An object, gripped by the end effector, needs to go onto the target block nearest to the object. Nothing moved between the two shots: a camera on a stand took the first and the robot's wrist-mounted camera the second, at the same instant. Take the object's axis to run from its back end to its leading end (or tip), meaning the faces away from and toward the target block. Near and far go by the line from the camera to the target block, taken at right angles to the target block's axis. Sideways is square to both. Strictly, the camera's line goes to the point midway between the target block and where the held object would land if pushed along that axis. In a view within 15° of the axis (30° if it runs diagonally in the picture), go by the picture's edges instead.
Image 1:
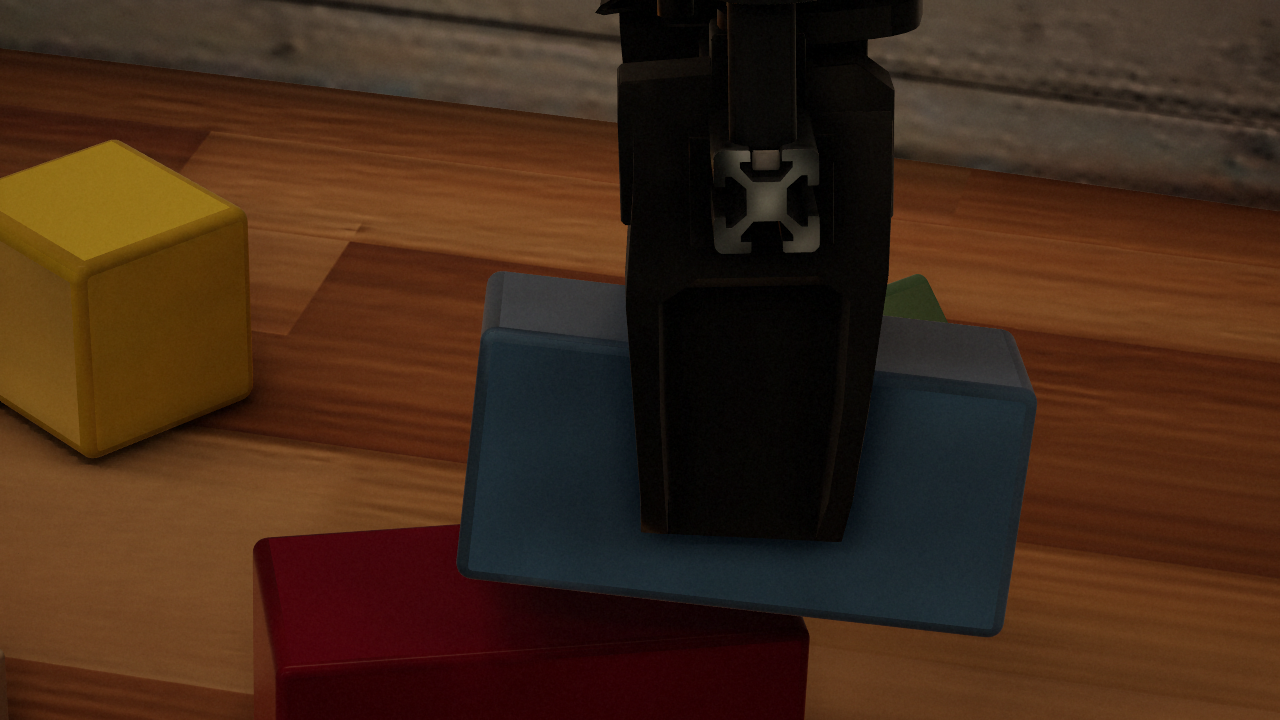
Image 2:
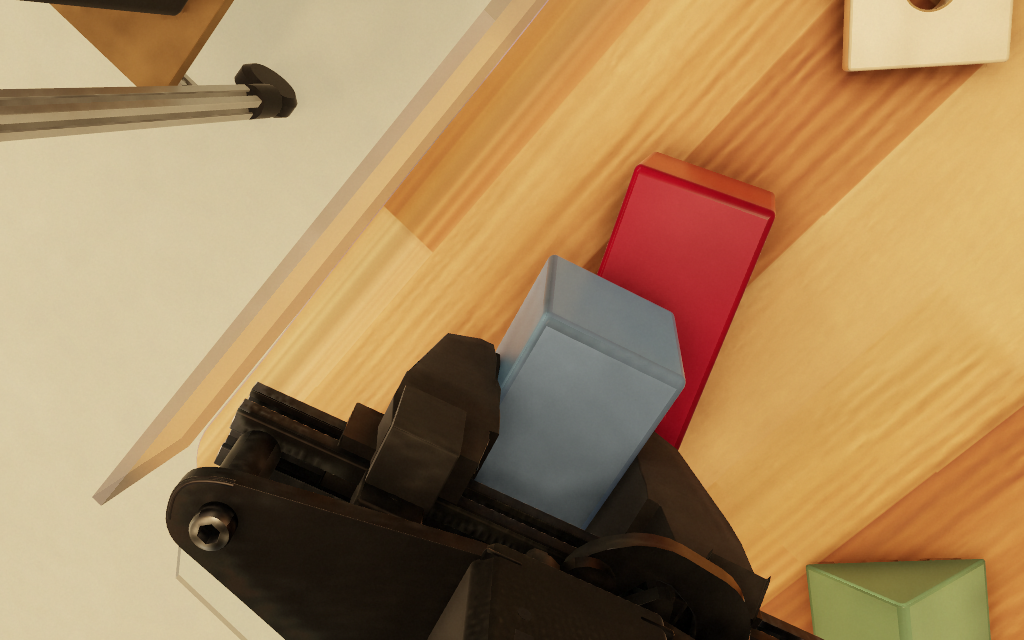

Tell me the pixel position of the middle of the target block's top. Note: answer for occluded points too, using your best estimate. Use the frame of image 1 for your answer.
(527, 581)
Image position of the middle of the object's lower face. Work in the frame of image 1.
(725, 572)
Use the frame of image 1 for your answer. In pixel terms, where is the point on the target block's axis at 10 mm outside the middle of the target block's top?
(527, 505)
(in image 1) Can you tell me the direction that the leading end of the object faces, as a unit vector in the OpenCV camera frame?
[-0.12, 0.96, 0.25]
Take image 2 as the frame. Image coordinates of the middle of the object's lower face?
(544, 396)
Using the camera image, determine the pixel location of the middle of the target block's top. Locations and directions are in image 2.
(652, 326)
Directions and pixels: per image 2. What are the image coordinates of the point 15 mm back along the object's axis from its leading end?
(539, 437)
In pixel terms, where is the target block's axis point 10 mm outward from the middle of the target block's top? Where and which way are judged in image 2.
(647, 339)
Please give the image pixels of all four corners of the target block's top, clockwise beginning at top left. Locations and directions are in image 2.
(634, 162), (779, 213), (669, 477), (541, 425)
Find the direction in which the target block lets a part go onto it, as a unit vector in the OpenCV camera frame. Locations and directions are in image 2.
[0.25, -0.25, 0.94]
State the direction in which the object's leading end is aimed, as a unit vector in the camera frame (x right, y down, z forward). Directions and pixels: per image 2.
[0.09, -0.45, 0.89]
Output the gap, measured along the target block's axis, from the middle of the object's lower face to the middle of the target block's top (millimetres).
9
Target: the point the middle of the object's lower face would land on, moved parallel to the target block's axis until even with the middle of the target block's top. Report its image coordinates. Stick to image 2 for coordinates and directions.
(553, 383)
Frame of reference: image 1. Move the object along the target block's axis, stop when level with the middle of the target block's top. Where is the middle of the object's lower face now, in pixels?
(723, 640)
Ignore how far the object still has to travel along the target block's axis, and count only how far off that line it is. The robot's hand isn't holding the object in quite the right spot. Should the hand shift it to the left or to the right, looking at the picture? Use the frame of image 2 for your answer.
It should shift it to the right.
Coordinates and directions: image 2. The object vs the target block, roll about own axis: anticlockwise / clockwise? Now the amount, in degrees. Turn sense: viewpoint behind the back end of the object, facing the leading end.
10.5° clockwise
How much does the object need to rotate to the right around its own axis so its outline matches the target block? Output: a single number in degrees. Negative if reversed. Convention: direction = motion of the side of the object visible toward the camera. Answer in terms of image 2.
-10.5
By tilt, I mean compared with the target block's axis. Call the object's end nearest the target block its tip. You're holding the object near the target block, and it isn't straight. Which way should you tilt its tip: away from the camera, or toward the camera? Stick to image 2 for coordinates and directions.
away
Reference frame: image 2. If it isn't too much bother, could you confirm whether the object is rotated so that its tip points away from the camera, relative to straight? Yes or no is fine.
No
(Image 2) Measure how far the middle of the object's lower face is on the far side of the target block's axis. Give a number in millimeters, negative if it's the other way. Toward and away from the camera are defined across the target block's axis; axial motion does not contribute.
22
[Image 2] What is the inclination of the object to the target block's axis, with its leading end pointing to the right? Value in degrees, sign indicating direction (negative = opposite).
-13.7
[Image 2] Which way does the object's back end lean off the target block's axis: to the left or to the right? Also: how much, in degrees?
13.7° right
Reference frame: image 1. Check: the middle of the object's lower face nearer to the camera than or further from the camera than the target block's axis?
nearer
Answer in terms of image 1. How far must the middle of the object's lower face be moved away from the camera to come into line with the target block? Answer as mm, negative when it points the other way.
12
